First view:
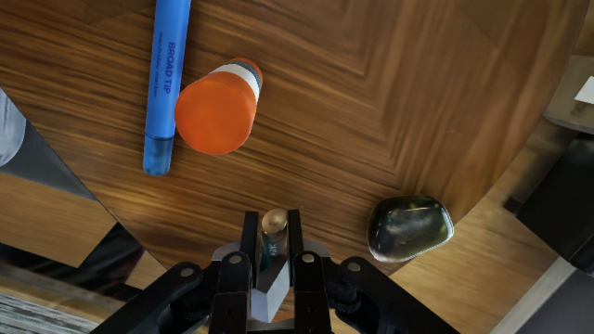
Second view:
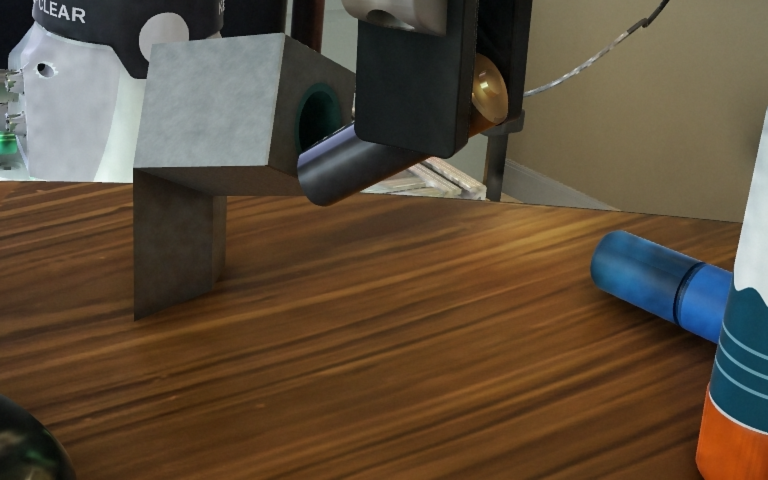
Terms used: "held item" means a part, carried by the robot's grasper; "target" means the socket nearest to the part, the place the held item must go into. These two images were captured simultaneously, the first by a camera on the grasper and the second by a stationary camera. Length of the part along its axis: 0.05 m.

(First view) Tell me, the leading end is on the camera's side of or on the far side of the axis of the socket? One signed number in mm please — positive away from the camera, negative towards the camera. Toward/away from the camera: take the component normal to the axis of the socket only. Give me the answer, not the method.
8
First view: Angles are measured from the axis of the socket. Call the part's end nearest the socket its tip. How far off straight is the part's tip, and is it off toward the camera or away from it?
23°, away from the camera
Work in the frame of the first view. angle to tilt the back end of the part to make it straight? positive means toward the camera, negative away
-23°
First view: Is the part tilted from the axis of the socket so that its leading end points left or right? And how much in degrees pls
1° right
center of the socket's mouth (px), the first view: (258, 263)
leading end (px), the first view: (274, 246)
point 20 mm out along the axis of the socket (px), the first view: (256, 243)
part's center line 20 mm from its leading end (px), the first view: (274, 237)
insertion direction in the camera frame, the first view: [-0.02, 0.79, 0.62]
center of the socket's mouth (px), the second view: (317, 126)
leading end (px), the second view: (316, 178)
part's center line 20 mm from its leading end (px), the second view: (383, 141)
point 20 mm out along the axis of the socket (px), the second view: (394, 123)
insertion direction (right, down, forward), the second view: [-0.84, -0.02, 0.54]
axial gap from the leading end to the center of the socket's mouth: 5 mm
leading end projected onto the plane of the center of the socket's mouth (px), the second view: (297, 178)
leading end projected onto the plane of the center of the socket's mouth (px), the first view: (274, 251)
